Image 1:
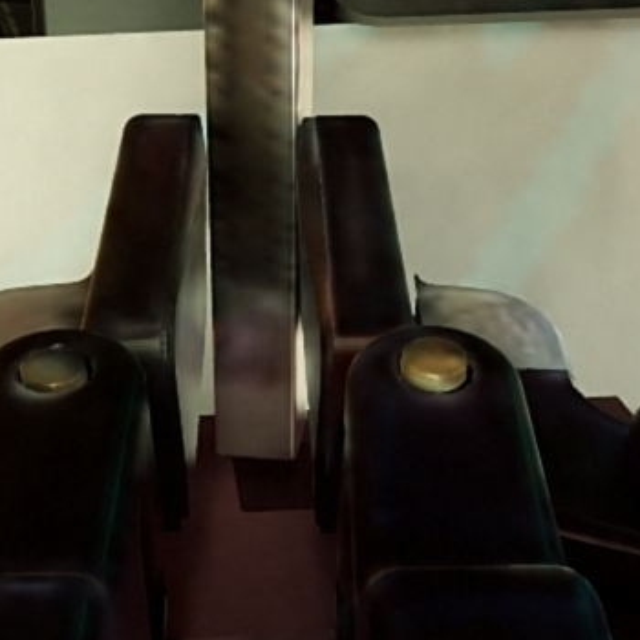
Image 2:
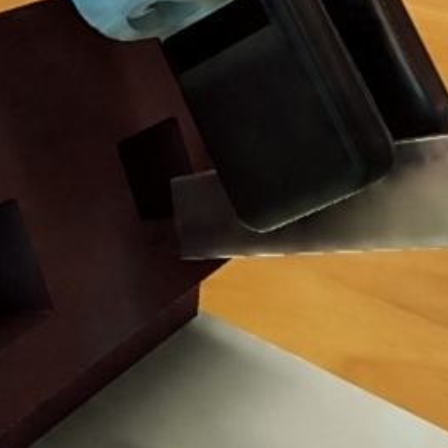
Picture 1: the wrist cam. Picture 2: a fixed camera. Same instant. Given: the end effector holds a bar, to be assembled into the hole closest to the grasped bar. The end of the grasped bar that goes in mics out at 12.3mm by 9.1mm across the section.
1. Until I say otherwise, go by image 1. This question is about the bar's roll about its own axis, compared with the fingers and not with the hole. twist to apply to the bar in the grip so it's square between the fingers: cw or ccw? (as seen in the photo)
ccw

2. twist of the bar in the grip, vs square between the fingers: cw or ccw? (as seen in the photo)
cw

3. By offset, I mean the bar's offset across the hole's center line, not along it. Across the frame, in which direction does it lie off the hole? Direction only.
left

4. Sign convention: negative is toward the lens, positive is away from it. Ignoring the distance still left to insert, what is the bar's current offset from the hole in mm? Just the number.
6.0

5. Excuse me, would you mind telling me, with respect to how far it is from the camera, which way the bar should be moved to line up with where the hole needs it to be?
Nearer the camera

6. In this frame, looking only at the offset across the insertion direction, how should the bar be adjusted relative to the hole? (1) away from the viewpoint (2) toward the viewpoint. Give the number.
2

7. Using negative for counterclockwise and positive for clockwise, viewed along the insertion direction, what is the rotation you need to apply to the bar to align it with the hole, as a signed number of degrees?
-14°

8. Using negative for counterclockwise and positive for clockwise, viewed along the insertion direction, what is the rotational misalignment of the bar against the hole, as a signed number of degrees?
+14°
